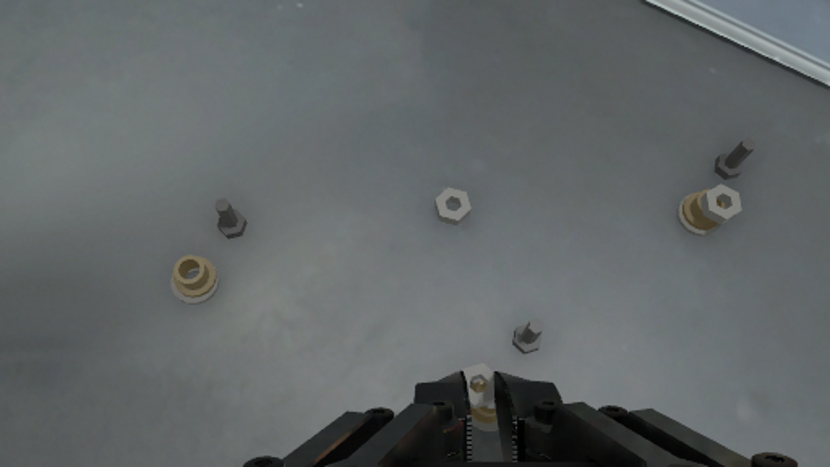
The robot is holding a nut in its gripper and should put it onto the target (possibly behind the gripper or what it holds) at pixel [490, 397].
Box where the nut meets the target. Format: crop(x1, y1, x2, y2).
crop(380, 297, 550, 467)
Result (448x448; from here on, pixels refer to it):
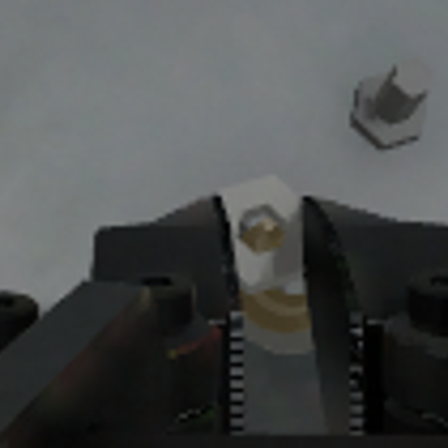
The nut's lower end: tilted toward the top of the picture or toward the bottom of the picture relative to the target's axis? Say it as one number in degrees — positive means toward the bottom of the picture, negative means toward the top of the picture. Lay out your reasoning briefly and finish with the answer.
Lower end at [259, 239]
10 mm back along its center line: [263, 218]
If it were straight, that would be at [269, 223]
The difference has a component of 5.4 px toward the top of the picture
At about 9.12 px/mm, that's 5.4 / 9.12 = 0.6 mm
Its back end leans asin(0.6 / 10) = 3° that way, so its lower end points toward the bottom of the picture
Final answer: 3
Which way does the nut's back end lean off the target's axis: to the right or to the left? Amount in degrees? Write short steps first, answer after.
Lower end at [259, 239]
10 mm back along its center line: [263, 218]
If it were straight, that would be at [269, 223]
The difference has a component of 5.7 px to the left
At about 9.07 px/mm, that's 5.7 / 9.07 = 0.6 mm
Its back end leans asin(0.6 / 10) = 3° that way, so its lower end points to the right
Final answer: left, 3°
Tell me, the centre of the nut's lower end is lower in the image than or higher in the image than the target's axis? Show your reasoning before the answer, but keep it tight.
Lower end at [259, 239], target at [293, 264]
Gap along the axis ≈ 7.7 mm
Pushed straight on, it lands at [252, 250]
Its miss has a component of 12.9 px toward the top of the picture
Scale that way ≈ 8.55 px/mm
Offset = 12.9 / 8.55 = 1.5 mm
Final answer: higher
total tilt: 5°
